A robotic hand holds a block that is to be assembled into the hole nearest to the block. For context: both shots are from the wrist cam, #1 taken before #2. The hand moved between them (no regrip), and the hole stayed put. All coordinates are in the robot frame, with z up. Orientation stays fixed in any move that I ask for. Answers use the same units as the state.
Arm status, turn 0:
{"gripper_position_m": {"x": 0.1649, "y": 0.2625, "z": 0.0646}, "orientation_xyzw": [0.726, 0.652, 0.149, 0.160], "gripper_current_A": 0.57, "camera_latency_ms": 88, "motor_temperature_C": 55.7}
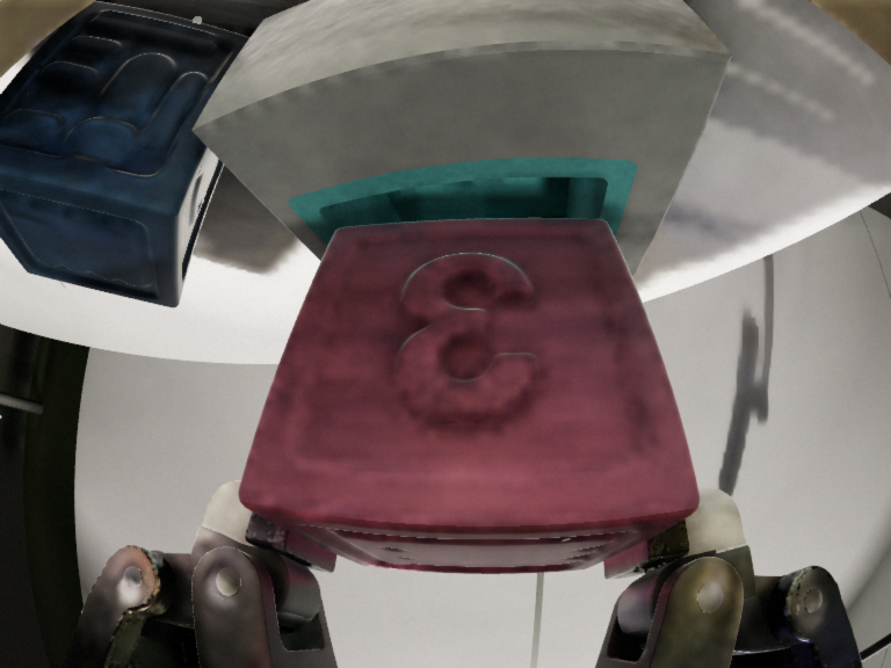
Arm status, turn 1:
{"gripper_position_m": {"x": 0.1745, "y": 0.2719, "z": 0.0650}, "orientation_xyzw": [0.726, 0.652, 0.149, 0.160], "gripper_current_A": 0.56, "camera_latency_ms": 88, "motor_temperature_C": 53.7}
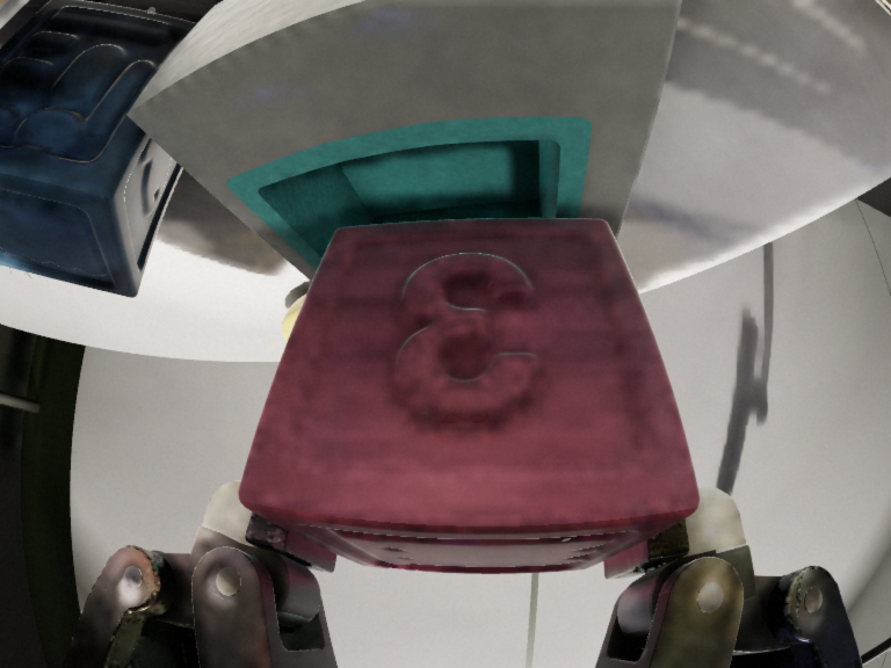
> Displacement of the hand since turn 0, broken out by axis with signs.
{"x": 0.0096, "y": 0.0094, "z": 0.0004}
